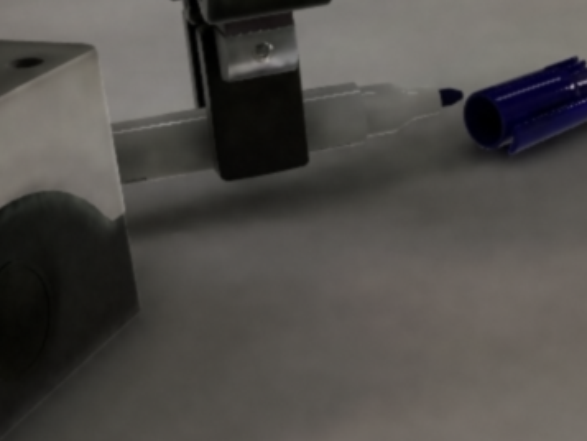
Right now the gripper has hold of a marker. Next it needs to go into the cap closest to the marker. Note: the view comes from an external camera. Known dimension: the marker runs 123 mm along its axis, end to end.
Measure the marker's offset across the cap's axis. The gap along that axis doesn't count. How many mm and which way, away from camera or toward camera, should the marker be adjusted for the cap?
3 mm away from the camera.
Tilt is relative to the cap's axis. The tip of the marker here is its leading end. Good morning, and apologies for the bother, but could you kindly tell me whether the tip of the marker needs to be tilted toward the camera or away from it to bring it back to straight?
Away
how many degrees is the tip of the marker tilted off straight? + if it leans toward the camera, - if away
+19°
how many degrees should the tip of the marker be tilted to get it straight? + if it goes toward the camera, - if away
-19°
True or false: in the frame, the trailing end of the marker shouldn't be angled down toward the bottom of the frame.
False
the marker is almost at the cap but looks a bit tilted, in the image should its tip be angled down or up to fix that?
its tip should be angled up.
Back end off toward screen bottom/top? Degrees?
Toward screen top, 9°
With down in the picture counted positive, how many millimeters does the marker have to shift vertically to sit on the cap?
8 mm
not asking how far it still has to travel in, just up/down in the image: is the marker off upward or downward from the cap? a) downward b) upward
b
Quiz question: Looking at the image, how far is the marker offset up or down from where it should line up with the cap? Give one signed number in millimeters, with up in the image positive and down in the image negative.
+8 mm
